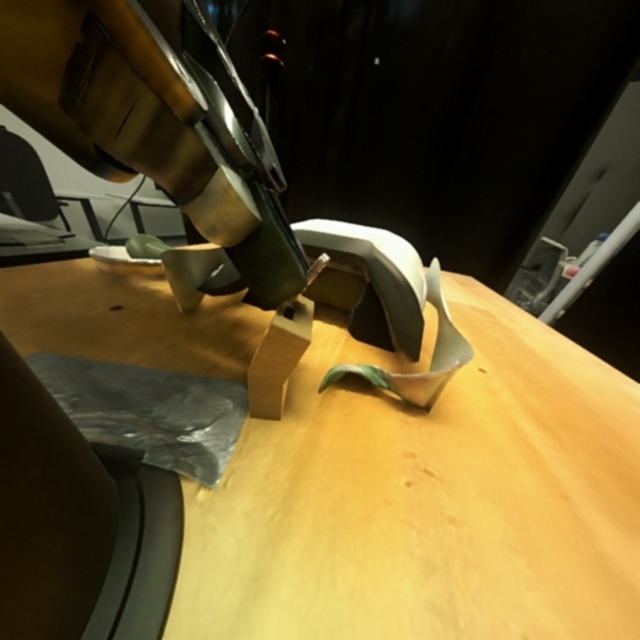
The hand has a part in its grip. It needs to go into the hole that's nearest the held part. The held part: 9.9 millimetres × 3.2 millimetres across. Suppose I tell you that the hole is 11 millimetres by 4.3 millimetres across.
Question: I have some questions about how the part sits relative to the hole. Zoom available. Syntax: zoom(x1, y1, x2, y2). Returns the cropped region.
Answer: zoom(250, 230, 360, 340)
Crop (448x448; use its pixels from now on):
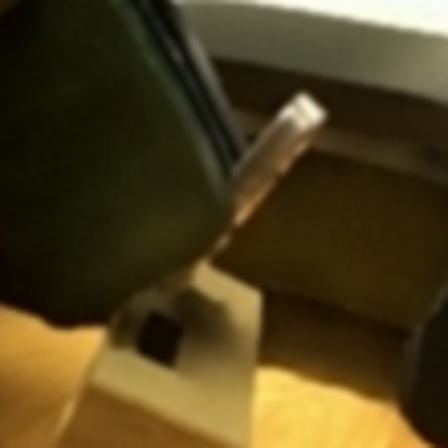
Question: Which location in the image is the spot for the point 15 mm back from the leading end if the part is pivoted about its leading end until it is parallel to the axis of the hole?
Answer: (229, 162)
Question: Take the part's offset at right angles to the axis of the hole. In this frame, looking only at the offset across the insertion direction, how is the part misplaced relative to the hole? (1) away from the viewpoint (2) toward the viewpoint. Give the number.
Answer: 1
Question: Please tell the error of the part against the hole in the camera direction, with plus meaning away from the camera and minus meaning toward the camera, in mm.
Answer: +3.2 mm
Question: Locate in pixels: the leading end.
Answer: (161, 288)
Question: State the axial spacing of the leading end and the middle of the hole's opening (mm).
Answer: 3.5
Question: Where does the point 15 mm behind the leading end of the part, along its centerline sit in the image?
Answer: (252, 179)
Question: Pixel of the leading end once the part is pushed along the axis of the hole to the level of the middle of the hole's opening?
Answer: (147, 315)
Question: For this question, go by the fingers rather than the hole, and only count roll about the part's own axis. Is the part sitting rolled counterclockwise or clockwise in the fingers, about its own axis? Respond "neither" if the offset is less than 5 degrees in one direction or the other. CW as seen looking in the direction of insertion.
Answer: neither
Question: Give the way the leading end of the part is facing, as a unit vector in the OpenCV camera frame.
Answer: [-0.64, 0.67, 0.37]
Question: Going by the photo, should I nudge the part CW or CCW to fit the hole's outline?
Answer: Nudge it 10° CCW.
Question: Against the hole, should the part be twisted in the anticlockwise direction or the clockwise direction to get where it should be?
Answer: anticlockwise
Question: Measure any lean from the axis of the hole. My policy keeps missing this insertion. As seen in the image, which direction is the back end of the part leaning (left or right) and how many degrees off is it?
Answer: Right, 10 degrees
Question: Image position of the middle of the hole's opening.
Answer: (161, 338)
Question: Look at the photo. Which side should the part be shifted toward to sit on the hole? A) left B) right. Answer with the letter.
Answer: B
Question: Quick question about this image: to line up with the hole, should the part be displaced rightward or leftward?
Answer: It should be displaced rightward.
